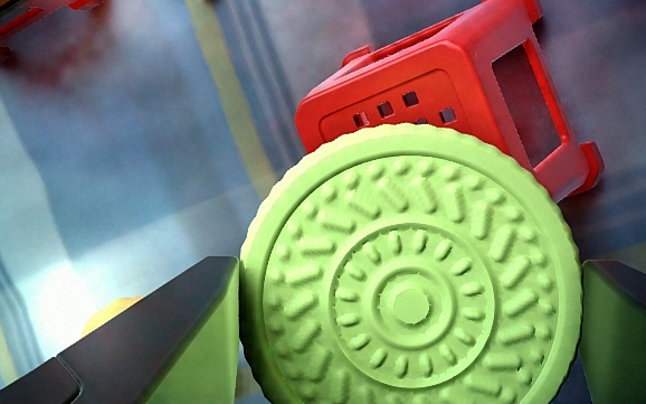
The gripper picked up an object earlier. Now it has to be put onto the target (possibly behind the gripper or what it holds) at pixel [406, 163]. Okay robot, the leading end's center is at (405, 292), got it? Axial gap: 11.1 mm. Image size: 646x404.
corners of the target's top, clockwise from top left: (283, 105), (459, 27), (539, 225), (358, 282)
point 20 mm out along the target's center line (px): (359, 197)
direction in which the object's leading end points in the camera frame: [0.00, -0.10, 0.99]
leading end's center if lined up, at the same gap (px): (382, 180)
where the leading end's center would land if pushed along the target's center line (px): (427, 265)
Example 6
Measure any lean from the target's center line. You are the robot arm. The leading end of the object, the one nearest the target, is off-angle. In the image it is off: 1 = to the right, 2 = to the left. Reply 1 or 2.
2
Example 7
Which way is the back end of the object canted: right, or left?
It's canted right.
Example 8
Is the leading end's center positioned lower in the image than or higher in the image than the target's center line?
lower
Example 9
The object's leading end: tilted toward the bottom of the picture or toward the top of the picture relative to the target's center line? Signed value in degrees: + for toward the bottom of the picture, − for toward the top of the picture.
8
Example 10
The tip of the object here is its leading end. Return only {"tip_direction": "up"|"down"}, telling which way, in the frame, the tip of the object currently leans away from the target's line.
{"tip_direction": "down"}
